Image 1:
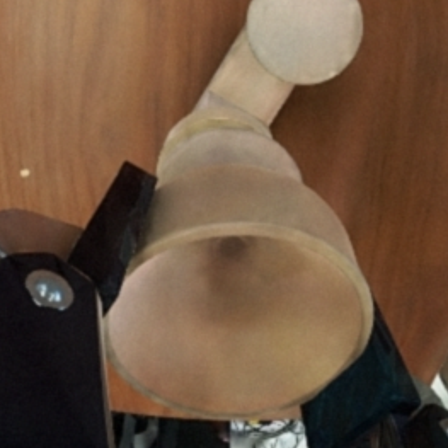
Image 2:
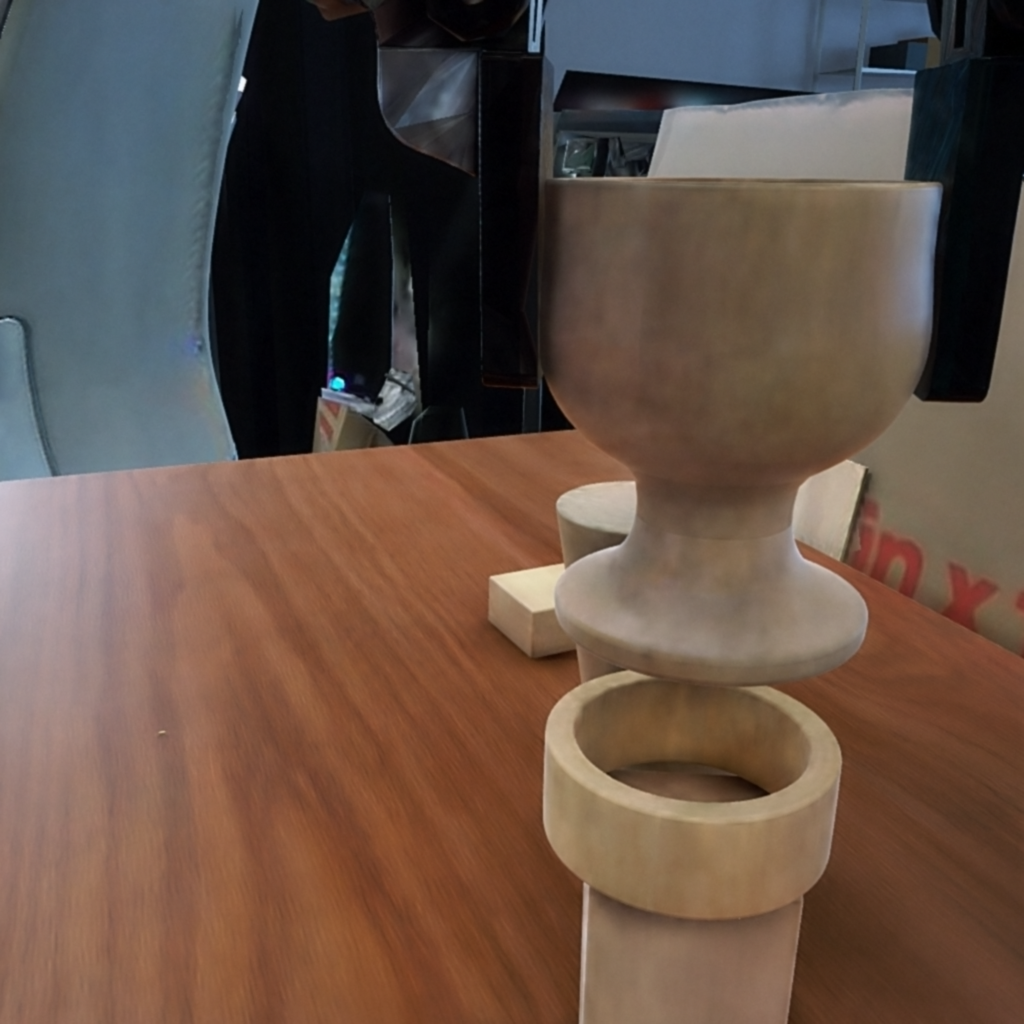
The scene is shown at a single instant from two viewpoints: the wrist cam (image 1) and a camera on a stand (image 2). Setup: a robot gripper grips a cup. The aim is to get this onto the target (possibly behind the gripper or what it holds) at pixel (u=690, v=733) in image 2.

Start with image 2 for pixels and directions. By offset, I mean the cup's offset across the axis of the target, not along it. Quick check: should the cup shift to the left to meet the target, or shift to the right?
It should shift to the left.

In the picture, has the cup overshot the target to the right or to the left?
It has overshot to the right.

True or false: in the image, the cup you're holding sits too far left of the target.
False

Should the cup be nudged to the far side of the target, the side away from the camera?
No
